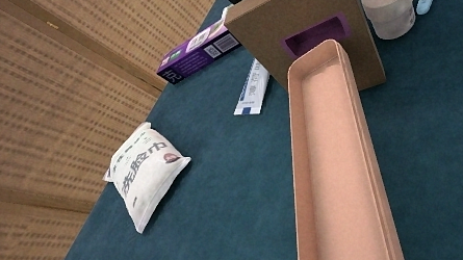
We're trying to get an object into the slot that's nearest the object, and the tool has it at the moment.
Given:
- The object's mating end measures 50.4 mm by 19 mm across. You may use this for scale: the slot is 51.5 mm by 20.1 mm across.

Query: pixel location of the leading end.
(316, 57)
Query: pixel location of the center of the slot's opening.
(315, 38)
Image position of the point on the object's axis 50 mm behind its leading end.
(323, 102)
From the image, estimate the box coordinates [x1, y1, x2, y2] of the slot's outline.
[283, 15, 347, 57]
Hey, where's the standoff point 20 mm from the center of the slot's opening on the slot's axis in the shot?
(315, 53)
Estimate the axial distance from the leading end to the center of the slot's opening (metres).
0.0188 m
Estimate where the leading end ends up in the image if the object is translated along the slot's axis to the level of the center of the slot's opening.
(315, 42)
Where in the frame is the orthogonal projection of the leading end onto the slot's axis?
(315, 52)
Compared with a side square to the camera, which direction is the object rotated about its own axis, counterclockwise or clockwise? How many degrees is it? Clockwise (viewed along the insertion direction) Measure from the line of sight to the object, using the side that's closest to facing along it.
counterclockwise, 29 degrees
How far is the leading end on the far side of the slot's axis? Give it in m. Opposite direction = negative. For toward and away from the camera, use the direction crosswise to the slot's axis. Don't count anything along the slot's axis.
0.0045
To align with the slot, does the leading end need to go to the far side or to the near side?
near side
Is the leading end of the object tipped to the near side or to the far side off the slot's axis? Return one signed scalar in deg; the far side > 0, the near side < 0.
2
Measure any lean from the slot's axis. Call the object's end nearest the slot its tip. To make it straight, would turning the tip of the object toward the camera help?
Yes
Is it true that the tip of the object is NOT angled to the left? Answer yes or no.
no
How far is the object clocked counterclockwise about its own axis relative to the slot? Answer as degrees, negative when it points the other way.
8
